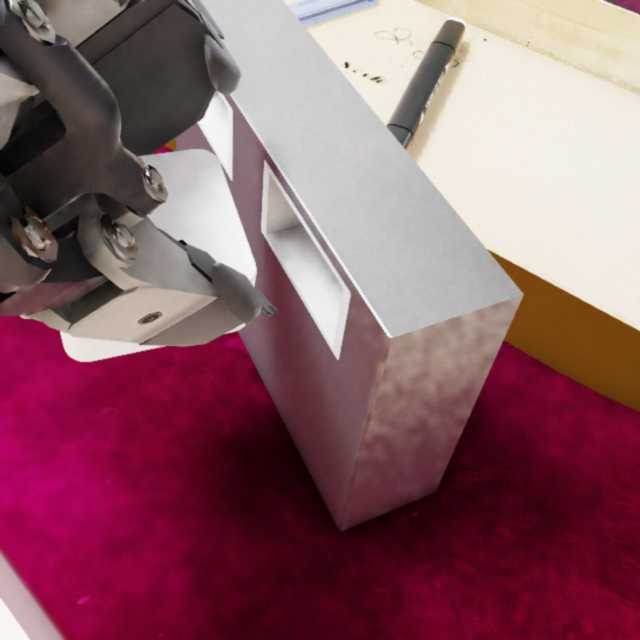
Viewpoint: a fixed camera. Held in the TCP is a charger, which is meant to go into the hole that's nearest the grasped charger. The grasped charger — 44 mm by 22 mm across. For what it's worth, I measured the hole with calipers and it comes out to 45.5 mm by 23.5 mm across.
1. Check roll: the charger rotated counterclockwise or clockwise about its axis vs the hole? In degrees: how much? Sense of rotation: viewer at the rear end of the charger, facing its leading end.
9.2° clockwise
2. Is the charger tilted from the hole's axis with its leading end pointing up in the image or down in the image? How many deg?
4.9° down
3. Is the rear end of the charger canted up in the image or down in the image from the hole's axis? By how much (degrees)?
4.9° up
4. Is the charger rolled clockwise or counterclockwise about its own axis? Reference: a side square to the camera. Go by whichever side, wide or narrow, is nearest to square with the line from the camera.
counterclockwise
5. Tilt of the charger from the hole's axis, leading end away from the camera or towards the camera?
towards
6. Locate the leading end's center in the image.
(234,236)
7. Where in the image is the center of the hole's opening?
(300,258)
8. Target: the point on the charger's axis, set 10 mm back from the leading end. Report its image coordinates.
(196,242)
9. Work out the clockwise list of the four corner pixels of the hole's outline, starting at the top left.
(269,172), (343,287), (333,347), (266,234)
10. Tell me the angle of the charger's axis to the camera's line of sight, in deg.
77.5
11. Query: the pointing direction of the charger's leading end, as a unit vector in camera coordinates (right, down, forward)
[0.93, -0.20, 0.30]
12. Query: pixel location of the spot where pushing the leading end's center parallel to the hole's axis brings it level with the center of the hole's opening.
(291,221)
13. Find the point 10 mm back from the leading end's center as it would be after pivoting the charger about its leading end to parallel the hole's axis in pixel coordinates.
(197,246)
